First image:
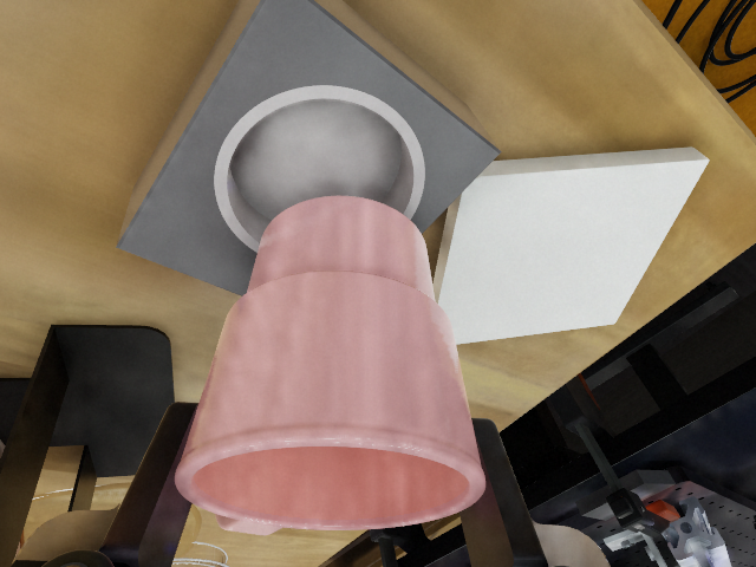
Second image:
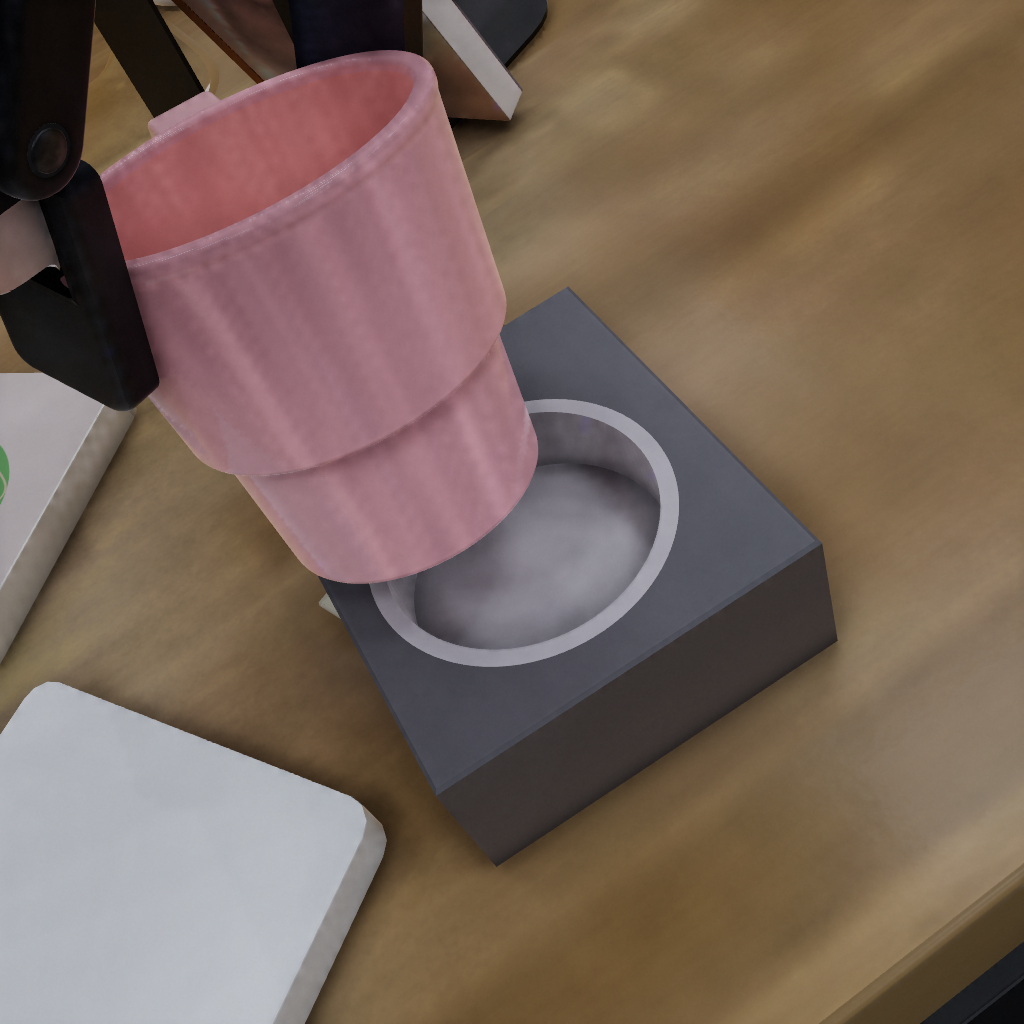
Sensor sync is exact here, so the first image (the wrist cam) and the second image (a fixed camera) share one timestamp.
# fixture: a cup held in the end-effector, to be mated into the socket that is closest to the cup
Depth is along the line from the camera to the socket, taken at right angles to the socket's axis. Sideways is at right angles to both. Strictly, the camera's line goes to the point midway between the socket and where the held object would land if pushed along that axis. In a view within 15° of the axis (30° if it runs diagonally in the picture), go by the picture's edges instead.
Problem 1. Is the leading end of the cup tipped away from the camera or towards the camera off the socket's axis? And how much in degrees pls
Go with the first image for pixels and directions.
Towards, 8 degrees
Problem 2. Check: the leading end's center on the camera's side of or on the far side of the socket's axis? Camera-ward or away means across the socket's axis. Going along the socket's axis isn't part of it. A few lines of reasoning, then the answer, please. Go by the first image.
The first image: leading end at (344, 255), socket at (323, 189)
The second image: leading end at (415, 490), socket at (517, 522)
Let g be the gap along the axis, d the offset away from the first image's camera, and s the offset to the right in the first image
s ≈ 1.9 mm
In the first image it looks 19.1 mm out along the axis: 0.54 g + 0.84 d - 0.01 s = 19.1
In the second image it looks -13.6 mm across the axis (right is positive): -0.8 d - 0.6 s = -13.6
Solving: g = 11.2 mm, d = 15.6 mm
Answer: Far side
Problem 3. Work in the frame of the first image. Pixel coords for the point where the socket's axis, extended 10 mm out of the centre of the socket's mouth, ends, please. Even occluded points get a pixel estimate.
(327, 210)
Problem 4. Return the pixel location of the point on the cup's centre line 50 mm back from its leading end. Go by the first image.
(336, 423)
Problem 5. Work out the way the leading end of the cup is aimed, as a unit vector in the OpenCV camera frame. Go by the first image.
[-0.01, -0.79, 0.61]
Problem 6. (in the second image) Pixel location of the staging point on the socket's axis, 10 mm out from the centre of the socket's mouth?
(501, 489)
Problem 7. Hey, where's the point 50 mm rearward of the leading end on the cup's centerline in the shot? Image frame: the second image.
(282, 246)
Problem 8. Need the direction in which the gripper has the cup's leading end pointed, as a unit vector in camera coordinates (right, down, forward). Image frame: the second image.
[0.35, 0.73, 0.59]
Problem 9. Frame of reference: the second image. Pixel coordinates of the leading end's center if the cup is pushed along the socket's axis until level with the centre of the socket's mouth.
(436, 526)
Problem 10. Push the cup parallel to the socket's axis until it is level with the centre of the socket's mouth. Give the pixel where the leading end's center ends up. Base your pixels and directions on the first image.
(339, 231)
